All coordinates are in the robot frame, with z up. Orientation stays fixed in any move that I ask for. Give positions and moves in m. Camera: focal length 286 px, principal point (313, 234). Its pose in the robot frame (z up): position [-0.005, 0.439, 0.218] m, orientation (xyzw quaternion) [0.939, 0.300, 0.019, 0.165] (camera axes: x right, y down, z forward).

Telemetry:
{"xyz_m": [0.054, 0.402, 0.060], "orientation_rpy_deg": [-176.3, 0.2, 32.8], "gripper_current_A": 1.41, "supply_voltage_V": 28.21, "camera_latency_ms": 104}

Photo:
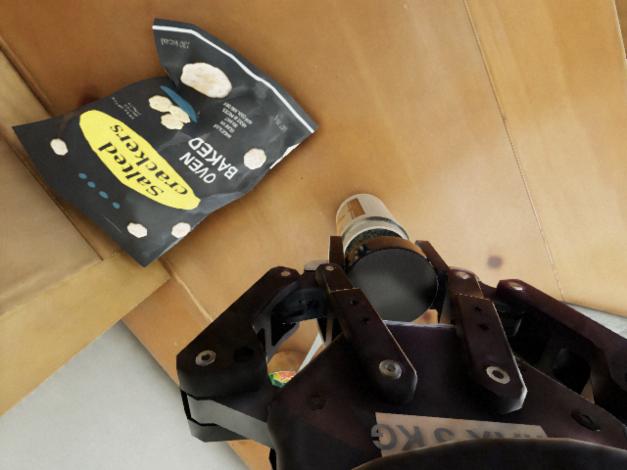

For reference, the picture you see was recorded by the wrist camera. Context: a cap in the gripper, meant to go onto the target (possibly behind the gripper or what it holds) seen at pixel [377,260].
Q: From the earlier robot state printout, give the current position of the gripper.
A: [0.054, 0.402, 0.060]
